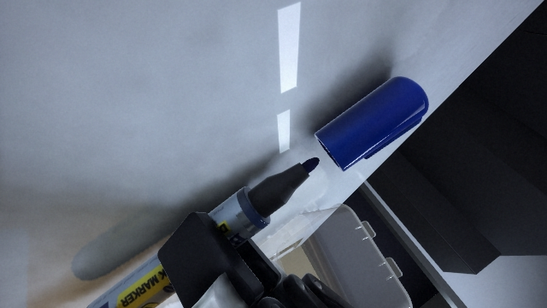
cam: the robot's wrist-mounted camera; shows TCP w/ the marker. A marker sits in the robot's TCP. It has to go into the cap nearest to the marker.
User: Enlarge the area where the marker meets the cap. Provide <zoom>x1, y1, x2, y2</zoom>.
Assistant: <zoom>270, 110, 380, 220</zoom>
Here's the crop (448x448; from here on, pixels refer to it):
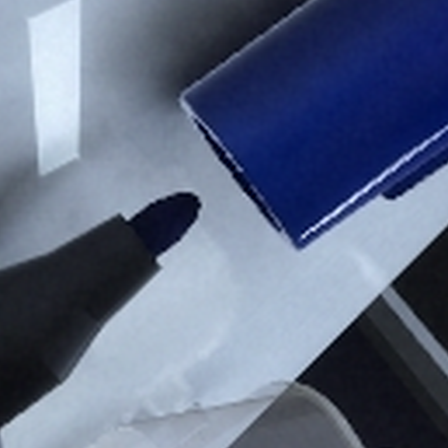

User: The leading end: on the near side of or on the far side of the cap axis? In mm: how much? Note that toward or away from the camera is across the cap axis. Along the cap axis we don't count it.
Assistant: Hard to tell from this view: somewhere between 11 mm to the near side and 11 mm to the far side. A closer look or another angle would help.

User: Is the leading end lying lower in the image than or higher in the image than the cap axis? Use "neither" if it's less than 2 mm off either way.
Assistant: neither

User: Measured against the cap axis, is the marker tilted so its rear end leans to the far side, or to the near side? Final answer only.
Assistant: near side

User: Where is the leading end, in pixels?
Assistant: (198, 196)

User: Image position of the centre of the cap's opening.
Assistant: (236, 173)

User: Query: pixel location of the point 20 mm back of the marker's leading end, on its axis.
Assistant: (35, 319)

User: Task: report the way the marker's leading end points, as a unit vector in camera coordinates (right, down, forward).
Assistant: [0.79, -0.61, -0.08]

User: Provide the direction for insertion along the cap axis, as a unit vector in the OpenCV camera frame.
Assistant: [0.79, -0.59, -0.16]

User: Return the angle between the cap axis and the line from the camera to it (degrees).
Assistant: 87°

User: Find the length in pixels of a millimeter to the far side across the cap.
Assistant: 0.7

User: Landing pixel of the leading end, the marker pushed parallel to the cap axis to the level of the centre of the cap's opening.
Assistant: (232, 172)

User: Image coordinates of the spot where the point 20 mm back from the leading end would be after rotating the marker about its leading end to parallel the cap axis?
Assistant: (35, 313)
